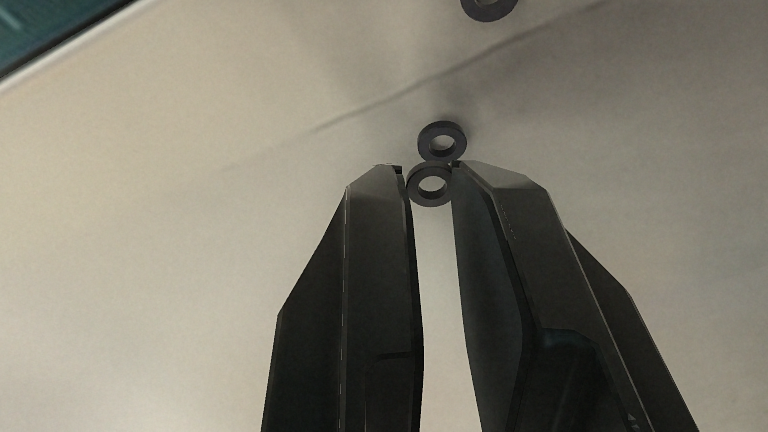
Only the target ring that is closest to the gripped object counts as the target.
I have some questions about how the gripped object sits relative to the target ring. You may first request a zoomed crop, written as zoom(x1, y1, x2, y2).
zoom(390, 100, 530, 240)
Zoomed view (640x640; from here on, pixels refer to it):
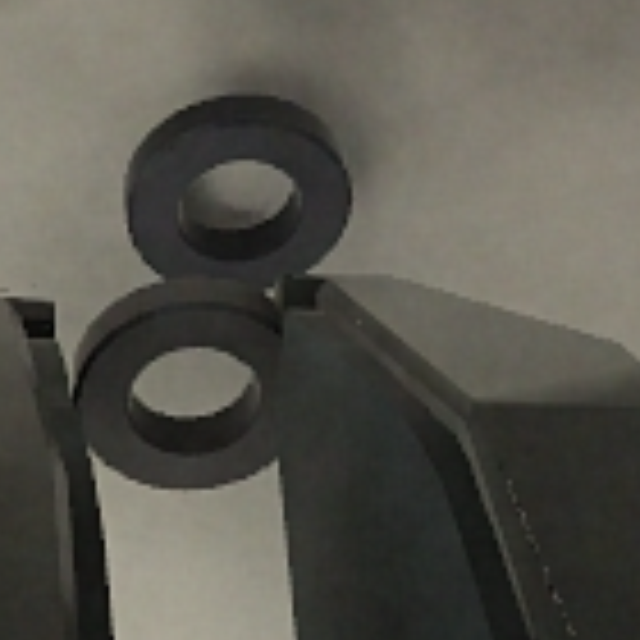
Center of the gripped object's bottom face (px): [189, 368]
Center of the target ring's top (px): [239, 212]
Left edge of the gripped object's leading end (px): [71, 387]
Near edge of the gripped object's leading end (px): [173, 273]
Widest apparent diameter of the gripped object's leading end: 240 px
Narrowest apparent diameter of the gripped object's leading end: 187 px
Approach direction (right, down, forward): [-0.04, -0.70, 0.71]
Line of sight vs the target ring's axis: 39°
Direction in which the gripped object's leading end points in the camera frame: [-0.02, -0.66, 0.75]

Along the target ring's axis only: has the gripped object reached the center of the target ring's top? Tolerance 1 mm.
No
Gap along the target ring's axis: 9.0 mm
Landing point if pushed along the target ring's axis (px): [168, 226]
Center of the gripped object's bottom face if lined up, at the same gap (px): [264, 354]

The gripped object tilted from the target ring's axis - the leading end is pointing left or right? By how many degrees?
1° right

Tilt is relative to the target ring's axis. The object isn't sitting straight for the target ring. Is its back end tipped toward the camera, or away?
Toward

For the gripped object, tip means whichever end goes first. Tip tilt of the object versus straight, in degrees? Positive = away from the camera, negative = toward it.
+4°
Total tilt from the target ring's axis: 4°
